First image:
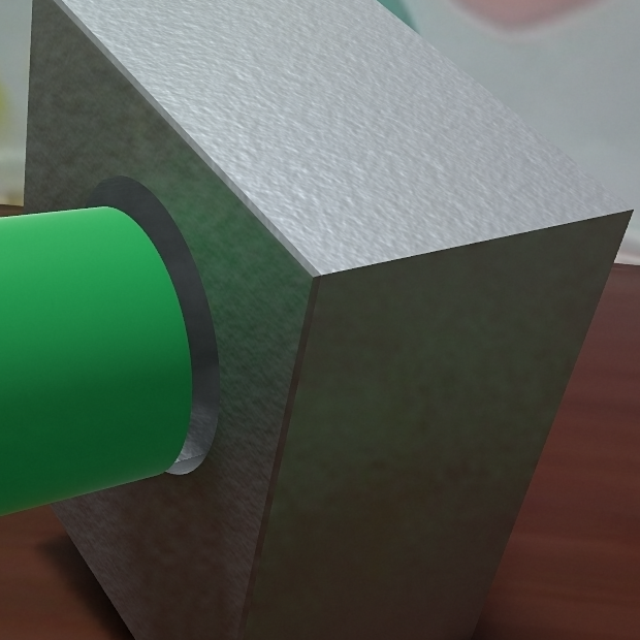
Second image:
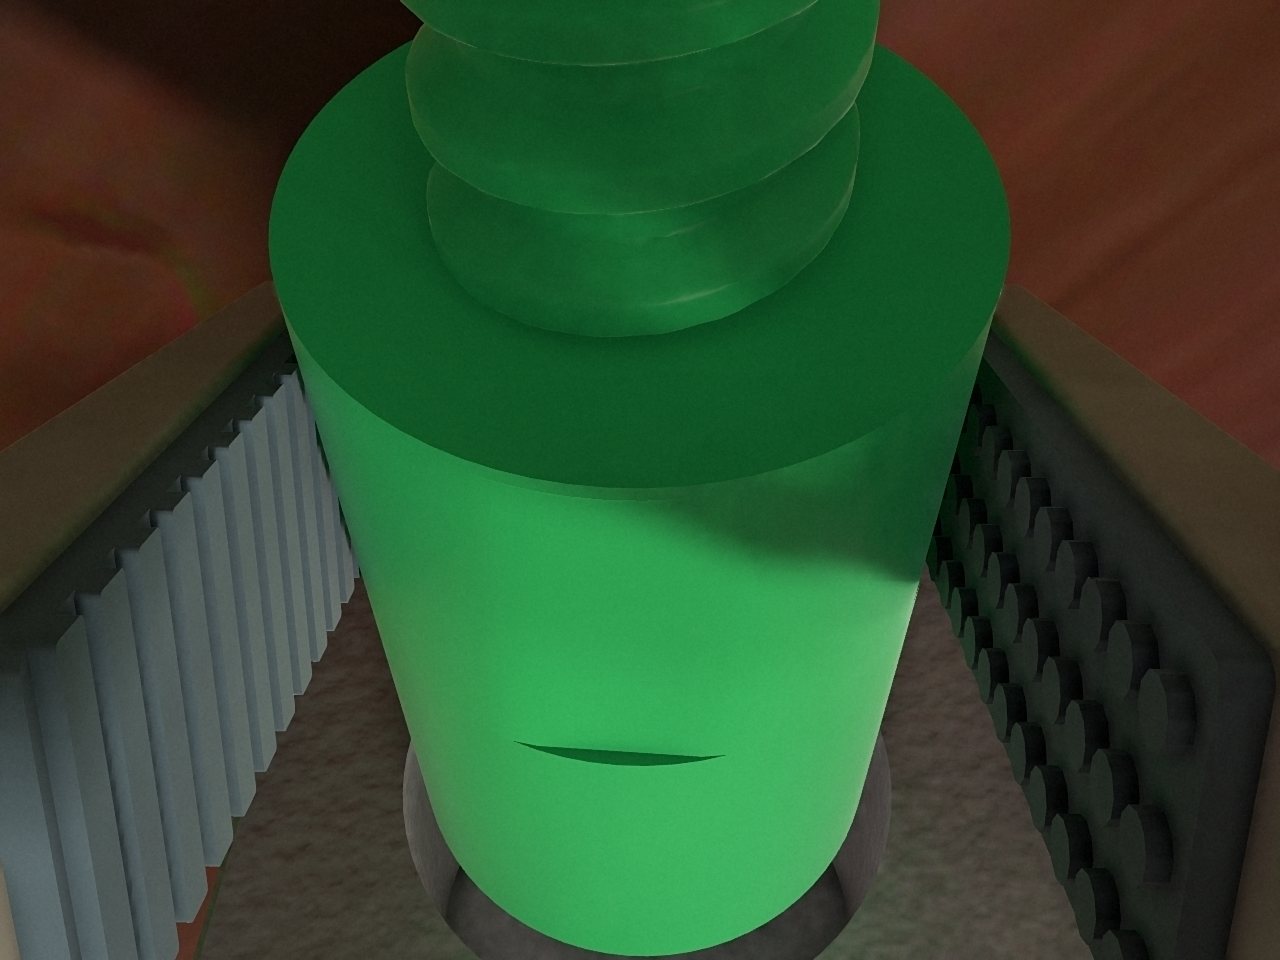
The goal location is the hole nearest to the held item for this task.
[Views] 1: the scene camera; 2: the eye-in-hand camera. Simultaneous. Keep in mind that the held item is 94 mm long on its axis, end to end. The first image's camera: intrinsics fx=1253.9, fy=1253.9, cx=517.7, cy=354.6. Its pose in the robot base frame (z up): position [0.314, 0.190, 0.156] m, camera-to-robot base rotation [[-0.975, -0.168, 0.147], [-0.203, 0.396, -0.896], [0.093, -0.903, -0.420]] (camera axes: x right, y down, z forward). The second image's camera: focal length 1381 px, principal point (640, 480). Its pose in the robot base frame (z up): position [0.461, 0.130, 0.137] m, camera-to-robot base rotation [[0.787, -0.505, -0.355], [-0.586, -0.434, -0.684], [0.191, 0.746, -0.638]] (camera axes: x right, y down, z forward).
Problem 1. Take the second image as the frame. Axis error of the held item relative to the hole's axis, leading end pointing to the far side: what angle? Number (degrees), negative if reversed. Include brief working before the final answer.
Leading end at (644, 736)
50 mm back along its center line: (640, 392)
If it were straight, that would be at (644, 364)
The difference has a component of 27.3 px to the near side
At about 10.53 px/mm, that's 27.3 / 10.53 = 2.6 mm
Its rear end leans asin(2.6 / 50) = 3° that way, so its leading end points to the far side
Answer: 3
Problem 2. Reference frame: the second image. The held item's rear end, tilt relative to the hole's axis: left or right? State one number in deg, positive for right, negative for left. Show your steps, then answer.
Leading end at (644, 736)
50 mm back along its center line: (640, 392)
If it were straight, that would be at (644, 364)
The difference has a component of 3.1 px left
At about 14.77 px/mm, that's 3.1 / 14.77 = 0.2 mm
Its rear end leans asin(0.2 / 50) = 0° that way
Answer: 0
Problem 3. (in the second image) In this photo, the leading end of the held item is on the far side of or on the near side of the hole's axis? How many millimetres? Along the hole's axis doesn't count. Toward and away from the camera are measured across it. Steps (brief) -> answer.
The second image: leading end at (644, 736), hole at (647, 771)
The first image: leading end at (123, 343), hole at (143, 327)
Let g be the gap along the axis, d the offset away from the second image's camera, and s the offset to the right in the second image
s ≈ -0.2 mm
In the second image it looks 3.3 mm out along the axis: 0.48 g + 0.88 d = 3.3
In the first image it looks 3.4 mm out along the axis: 0.92 g + 0.24 d + 0.31 s = 3.4
Solving: g = 3.2 mm, d = 2.0 mm
Answer: 2.0 mm to the far side
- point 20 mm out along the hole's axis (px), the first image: (14, 355)
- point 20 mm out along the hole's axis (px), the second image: (647, 657)
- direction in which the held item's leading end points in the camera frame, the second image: [0.01, 0.61, 0.79]
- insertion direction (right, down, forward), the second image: [0.00, 0.65, 0.76]
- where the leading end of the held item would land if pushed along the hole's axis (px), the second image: (644, 753)
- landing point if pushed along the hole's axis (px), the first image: (143, 338)
